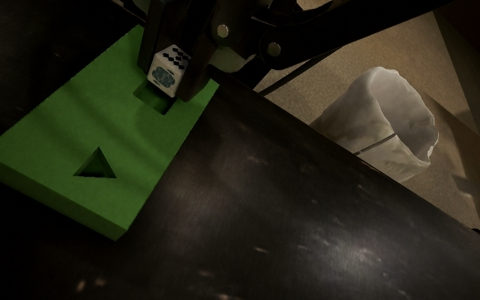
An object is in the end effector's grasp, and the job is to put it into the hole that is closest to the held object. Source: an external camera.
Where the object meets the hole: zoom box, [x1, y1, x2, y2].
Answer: [110, 20, 220, 130]
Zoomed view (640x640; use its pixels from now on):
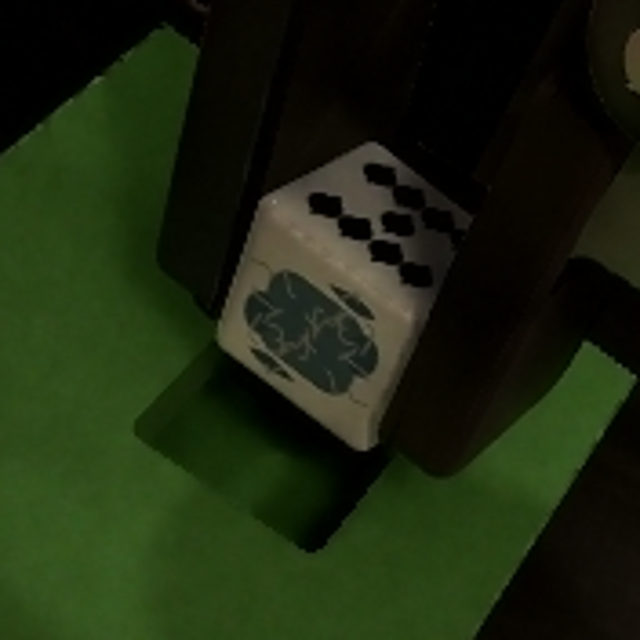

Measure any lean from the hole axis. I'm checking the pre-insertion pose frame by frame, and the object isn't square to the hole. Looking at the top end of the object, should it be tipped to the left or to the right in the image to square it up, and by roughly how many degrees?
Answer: To the right, about 4°

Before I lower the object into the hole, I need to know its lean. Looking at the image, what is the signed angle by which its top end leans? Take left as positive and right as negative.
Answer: 4°

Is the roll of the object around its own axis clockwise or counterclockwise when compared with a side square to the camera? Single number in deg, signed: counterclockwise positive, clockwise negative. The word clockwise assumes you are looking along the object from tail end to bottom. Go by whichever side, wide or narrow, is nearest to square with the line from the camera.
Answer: -21

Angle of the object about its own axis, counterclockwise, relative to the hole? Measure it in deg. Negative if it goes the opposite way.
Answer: -9

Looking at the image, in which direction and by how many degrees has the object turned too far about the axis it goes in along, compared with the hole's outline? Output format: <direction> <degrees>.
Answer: clockwise 9

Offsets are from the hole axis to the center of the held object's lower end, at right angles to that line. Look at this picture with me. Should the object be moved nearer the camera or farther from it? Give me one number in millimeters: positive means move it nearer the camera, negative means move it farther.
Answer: +4.1 mm

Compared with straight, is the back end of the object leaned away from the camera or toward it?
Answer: Away from the camera

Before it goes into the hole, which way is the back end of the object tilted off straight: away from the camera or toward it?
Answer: The back end is tilted 8° away from the camera.

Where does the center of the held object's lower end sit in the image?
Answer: (339, 365)

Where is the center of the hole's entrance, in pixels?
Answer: (277, 430)

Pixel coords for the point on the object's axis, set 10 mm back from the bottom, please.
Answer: (373, 279)

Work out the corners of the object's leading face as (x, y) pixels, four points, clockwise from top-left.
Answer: (206, 344), (318, 274), (460, 384), (362, 463)

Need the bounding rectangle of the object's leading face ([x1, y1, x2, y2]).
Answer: [206, 274, 460, 463]

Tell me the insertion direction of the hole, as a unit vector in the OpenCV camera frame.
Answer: [-0.51, 0.40, 0.76]

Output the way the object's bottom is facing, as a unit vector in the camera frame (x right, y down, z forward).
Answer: [-0.47, 0.54, 0.70]

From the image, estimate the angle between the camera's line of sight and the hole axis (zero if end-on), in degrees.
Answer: 38 degrees

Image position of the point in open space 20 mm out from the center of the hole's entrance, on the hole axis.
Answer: (346, 290)

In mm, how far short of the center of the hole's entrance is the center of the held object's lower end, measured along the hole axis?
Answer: 7.0 mm

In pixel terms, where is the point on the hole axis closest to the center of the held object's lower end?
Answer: (300, 384)

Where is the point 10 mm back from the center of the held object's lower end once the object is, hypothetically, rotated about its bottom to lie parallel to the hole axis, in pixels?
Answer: (376, 294)

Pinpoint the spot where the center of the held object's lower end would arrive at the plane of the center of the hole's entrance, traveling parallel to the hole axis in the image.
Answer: (315, 410)
